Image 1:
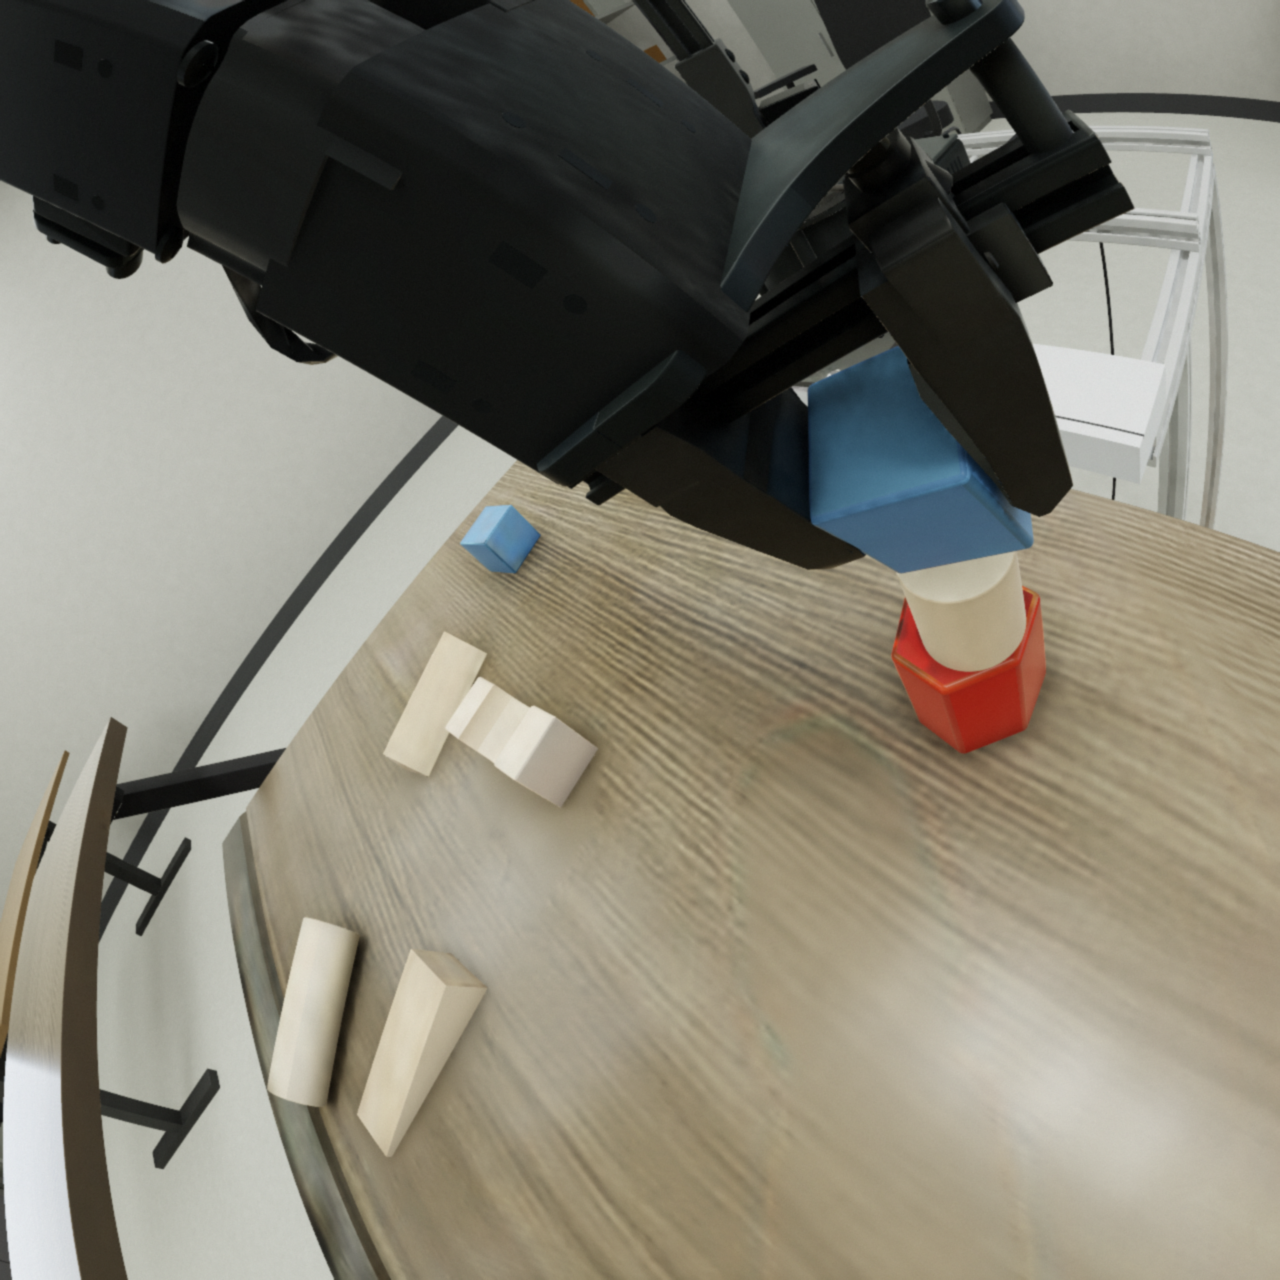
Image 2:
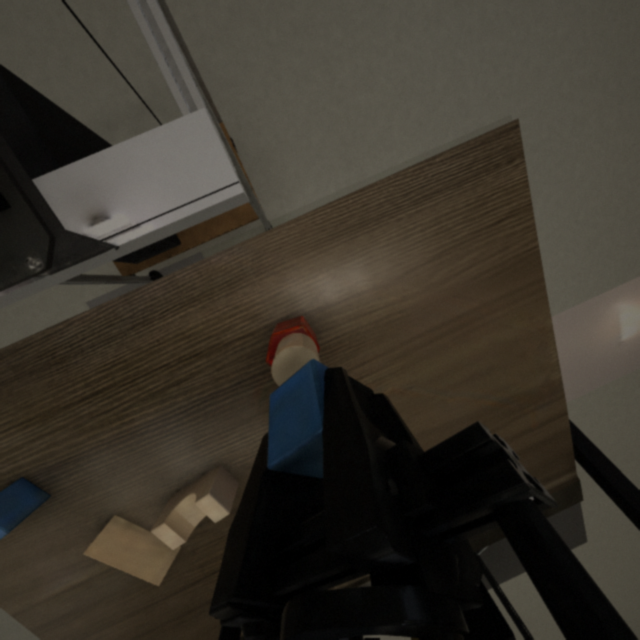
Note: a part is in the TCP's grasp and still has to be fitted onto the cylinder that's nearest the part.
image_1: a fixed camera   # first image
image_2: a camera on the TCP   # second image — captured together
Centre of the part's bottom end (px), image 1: x=958, y=494
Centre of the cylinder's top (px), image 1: x=953, y=549
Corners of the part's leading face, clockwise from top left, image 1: x=891, y=451, x=1015, y=410, x=1036, y=548, x=897, y=577
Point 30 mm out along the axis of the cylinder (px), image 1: x=921, y=449
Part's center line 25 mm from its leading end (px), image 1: x=892, y=436
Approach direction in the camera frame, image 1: [0.54, 0.54, 0.65]
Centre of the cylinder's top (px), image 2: x=296, y=370
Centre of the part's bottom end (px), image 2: x=312, y=387
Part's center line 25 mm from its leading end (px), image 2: x=322, y=444
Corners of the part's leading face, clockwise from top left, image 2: x=268, y=394, x=312, y=356, x=354, y=381, x=312, y=412
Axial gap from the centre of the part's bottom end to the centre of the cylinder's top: 22.0 mm
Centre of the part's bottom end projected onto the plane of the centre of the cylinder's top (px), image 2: x=310, y=368
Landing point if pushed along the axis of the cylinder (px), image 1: x=977, y=566
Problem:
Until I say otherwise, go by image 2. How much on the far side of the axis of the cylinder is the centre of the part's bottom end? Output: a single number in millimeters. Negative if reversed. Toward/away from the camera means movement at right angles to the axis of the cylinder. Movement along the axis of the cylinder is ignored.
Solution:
-0.5
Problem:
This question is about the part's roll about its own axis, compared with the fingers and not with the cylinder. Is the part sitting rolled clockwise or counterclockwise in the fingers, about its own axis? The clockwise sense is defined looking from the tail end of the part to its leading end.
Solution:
Clockwise
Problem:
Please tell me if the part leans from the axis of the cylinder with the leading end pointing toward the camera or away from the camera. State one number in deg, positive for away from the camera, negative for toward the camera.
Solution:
-24
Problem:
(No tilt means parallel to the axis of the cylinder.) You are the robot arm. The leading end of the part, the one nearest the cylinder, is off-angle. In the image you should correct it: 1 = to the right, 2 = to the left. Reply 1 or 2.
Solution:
1
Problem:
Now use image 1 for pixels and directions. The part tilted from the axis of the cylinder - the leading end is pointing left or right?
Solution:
Right
